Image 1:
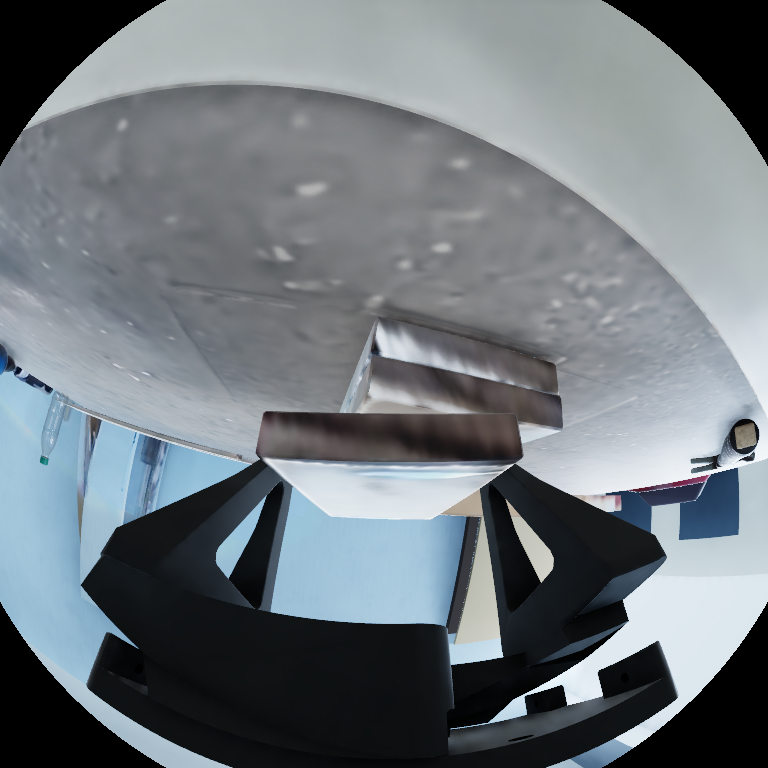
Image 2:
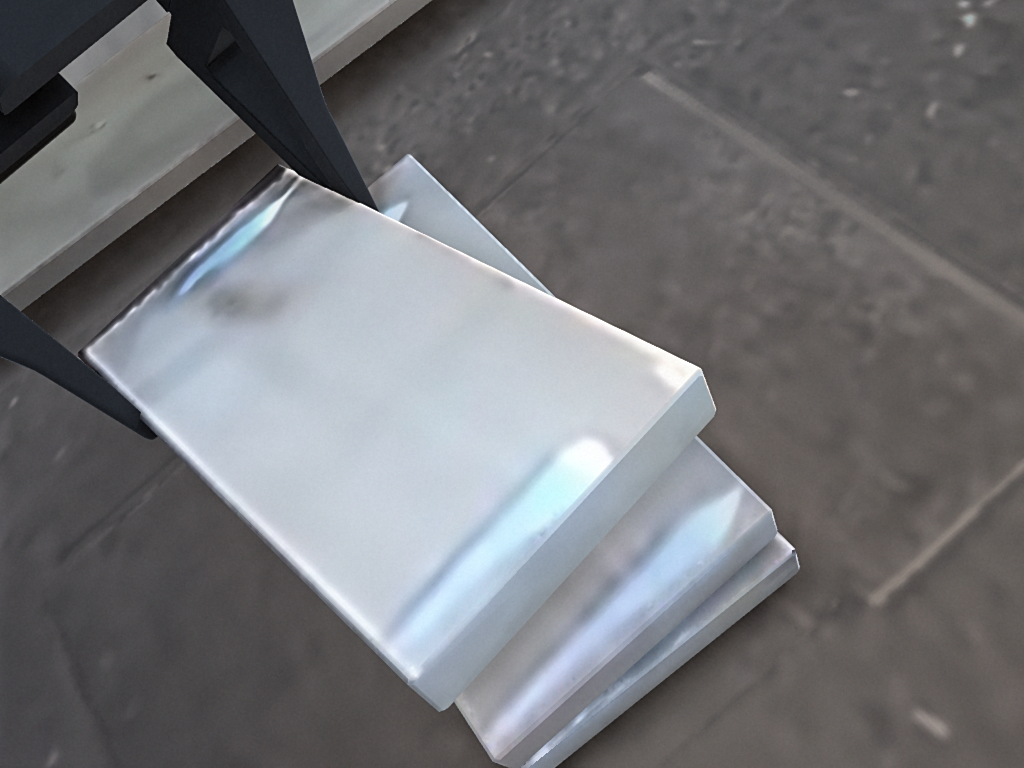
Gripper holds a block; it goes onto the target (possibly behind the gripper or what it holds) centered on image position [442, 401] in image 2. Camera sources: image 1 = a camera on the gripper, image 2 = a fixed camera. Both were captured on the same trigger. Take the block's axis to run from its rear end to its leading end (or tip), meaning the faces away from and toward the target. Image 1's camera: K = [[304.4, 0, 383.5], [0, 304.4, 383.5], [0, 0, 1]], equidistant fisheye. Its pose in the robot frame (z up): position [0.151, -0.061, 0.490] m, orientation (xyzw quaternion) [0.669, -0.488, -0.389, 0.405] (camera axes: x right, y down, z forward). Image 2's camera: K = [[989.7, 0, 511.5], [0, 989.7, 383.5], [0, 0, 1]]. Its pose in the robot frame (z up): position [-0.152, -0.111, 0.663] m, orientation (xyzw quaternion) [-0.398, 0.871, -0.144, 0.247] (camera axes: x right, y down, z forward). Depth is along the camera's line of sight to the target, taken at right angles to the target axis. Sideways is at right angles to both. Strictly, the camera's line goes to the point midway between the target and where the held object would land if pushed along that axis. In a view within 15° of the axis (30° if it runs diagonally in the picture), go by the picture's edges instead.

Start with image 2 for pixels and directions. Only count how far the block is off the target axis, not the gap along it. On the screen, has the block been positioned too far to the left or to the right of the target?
It has been positioned too far to the left.

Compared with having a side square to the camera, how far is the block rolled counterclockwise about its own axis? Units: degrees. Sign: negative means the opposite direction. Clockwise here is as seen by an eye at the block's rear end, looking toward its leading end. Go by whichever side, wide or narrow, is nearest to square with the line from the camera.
+10

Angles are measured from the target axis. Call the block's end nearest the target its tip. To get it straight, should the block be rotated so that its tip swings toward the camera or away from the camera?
Away from the camera

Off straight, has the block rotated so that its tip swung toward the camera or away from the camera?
Toward the camera

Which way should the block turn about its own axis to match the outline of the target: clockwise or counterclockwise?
Clockwise

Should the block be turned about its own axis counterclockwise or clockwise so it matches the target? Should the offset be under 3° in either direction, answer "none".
Clockwise
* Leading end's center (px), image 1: (383, 476)
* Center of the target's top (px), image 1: (409, 449)
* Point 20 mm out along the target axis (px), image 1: (405, 485)
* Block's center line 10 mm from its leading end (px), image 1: (383, 495)
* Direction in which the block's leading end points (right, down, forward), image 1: [0.02, -0.86, 0.52]
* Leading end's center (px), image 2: (358, 394)
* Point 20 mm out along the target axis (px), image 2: (410, 364)
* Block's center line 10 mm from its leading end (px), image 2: (337, 368)
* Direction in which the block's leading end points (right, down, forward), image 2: [0.36, 0.59, 0.72]
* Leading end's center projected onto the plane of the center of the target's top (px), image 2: (389, 424)
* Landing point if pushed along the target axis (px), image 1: (387, 444)

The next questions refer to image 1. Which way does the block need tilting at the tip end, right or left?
Right

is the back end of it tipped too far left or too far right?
right

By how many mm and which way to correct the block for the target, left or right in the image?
12 mm right

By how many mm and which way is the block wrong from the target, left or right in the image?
12 mm left

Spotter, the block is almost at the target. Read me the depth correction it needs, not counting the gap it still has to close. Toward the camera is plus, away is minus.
-9 mm

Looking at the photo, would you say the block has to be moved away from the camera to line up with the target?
Yes
